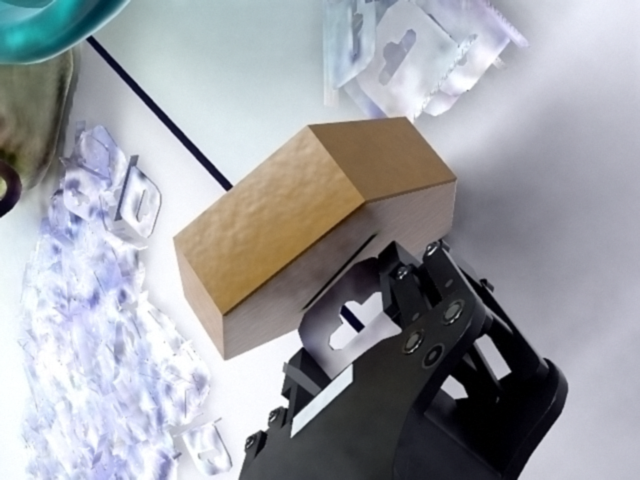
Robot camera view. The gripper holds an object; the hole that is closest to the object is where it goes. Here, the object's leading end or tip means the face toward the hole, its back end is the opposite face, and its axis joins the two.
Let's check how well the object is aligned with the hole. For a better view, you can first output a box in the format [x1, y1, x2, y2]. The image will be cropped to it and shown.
[260, 210, 430, 380]
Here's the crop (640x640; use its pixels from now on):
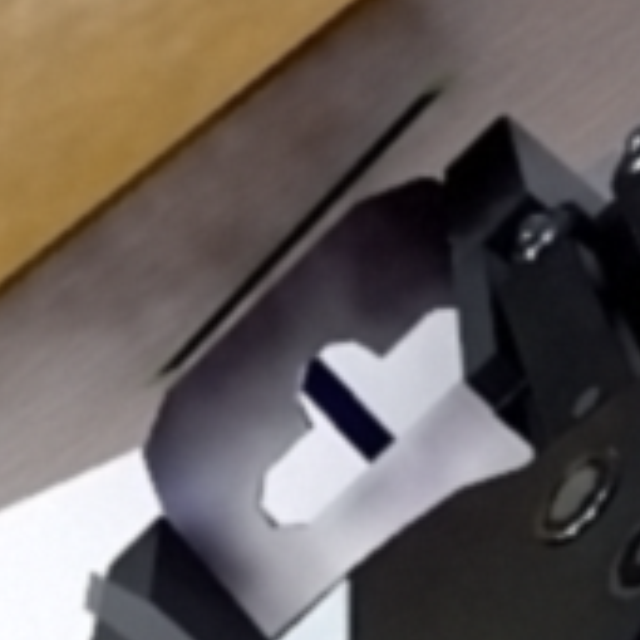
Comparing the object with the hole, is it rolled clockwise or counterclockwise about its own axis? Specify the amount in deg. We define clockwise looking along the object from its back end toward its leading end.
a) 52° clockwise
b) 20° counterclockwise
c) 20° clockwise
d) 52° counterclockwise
c
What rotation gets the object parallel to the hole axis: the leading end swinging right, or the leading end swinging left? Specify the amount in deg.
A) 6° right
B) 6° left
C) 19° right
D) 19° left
A
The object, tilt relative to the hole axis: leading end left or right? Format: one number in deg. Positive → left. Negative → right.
6
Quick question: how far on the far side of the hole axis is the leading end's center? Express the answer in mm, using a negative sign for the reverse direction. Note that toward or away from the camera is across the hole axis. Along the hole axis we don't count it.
-1.5
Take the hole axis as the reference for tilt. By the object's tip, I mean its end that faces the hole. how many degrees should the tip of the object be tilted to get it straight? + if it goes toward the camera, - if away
-3°
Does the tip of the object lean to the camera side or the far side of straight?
It leans to the camera side, by 3°.
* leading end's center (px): (262, 297)
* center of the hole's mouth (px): (291, 241)
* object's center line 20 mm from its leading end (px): (420, 476)
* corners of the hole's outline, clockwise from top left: (419, 96), (445, 87), (179, 367), (153, 378)
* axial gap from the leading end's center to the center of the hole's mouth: 2.9 mm
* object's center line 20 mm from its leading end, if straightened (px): (400, 491)
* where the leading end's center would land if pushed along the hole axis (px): (243, 270)
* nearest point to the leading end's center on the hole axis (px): (310, 267)
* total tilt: 7°
